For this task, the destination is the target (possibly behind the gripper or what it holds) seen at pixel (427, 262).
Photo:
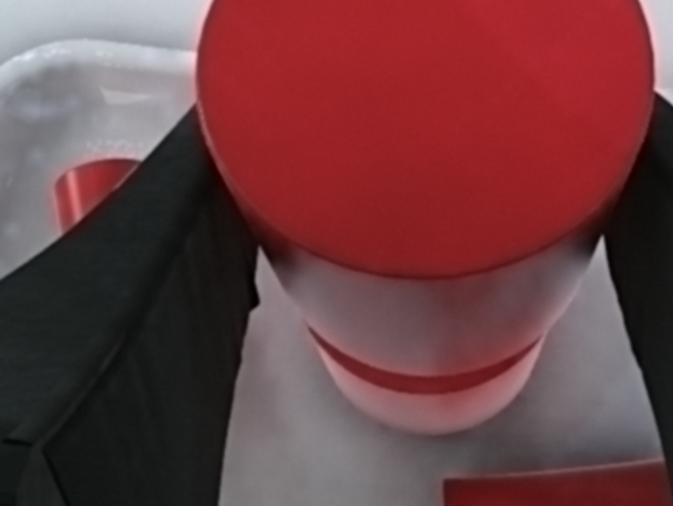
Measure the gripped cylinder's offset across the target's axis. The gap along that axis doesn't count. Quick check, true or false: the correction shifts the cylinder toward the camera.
False
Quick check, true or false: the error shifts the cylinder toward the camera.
True
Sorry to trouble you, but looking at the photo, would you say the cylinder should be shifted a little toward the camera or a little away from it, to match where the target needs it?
away
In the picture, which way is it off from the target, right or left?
right
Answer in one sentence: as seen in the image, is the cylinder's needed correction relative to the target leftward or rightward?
Its needed correction is leftward.
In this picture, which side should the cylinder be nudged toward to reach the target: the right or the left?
It should be nudged toward the left.
